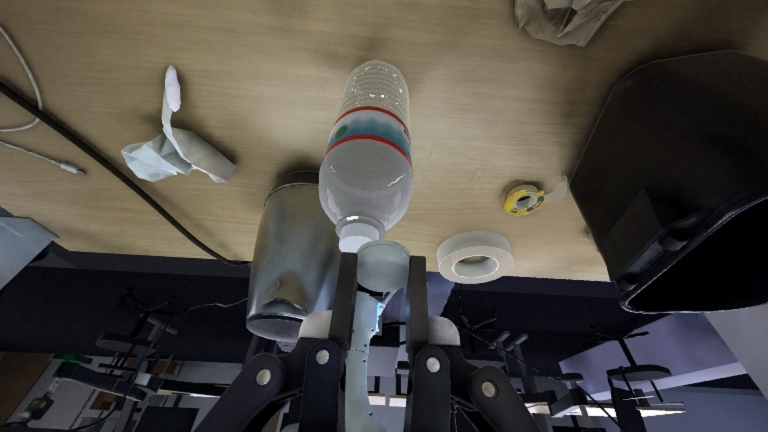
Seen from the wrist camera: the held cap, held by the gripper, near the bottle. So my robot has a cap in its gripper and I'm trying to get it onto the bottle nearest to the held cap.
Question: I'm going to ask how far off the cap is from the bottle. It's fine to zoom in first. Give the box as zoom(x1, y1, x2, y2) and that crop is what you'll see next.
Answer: zoom(260, 160, 450, 350)
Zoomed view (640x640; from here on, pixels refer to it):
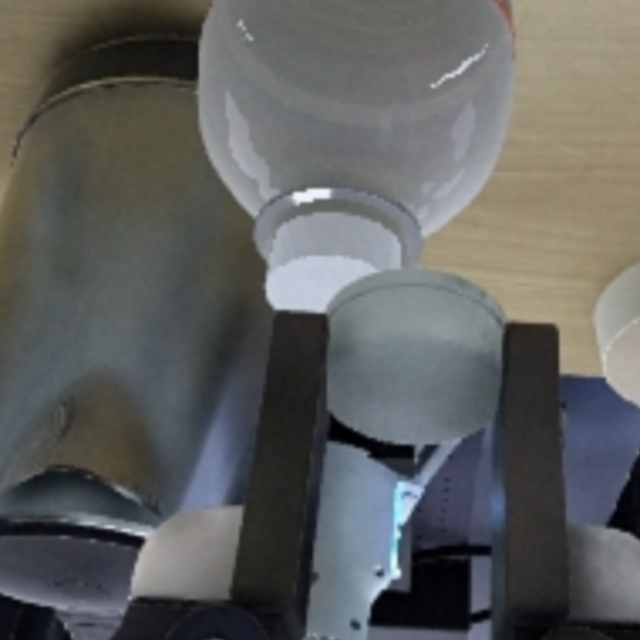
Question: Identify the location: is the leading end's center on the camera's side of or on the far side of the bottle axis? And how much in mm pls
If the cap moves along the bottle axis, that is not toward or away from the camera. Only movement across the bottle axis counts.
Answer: Camera's side, 8.5 mm
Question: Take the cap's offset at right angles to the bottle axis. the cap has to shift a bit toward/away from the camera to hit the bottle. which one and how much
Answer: away, 8.5 mm
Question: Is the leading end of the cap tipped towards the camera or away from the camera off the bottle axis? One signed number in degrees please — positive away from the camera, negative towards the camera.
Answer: 8
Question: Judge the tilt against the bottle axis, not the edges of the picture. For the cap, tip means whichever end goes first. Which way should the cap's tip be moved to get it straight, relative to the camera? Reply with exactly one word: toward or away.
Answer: toward
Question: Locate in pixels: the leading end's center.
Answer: [415, 331]
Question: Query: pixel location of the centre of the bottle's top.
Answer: [332, 296]
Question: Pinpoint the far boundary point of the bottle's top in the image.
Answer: [332, 331]
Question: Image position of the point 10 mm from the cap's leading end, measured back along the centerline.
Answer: [412, 386]
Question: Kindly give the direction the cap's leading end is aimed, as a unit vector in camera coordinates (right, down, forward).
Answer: [0.04, -0.66, 0.75]
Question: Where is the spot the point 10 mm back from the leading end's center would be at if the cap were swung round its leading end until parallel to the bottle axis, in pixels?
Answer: [412, 391]
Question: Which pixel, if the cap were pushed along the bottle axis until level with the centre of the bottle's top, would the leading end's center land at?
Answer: [418, 272]
